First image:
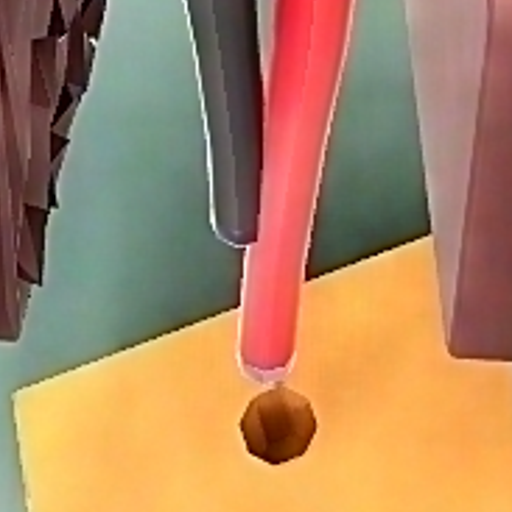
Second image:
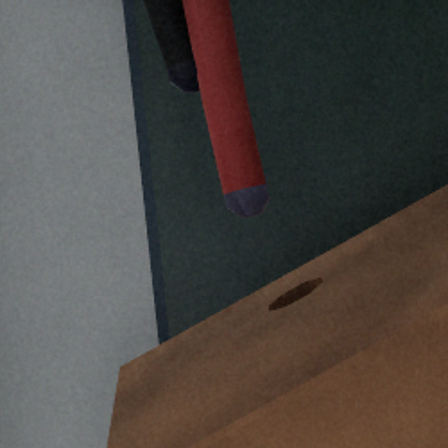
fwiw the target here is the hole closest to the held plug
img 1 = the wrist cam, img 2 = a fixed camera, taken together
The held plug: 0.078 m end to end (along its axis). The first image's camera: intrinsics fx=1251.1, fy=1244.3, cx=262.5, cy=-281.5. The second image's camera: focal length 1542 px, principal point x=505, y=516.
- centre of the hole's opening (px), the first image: x=278, y=424
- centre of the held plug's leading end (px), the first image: x=265, y=374
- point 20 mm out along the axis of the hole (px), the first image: x=245, y=316
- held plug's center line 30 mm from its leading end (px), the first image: x=275, y=96
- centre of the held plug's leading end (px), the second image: x=252, y=216
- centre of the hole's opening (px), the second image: x=295, y=294
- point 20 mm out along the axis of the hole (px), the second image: x=205, y=140
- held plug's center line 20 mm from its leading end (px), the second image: x=204, y=41
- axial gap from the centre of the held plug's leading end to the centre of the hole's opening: 10 mm
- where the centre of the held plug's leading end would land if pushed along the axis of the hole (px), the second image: x=297, y=293
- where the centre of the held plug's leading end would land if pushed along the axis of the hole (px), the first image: x=281, y=427

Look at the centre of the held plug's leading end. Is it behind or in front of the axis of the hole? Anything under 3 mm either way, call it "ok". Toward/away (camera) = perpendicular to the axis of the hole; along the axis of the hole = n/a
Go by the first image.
ok

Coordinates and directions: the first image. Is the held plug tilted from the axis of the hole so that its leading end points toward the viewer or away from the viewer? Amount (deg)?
toward, 14°

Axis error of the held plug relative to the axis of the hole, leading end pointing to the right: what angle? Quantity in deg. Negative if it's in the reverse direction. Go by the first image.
-15

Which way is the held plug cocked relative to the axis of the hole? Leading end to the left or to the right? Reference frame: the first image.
left

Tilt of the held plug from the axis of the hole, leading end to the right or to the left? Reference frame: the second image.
left
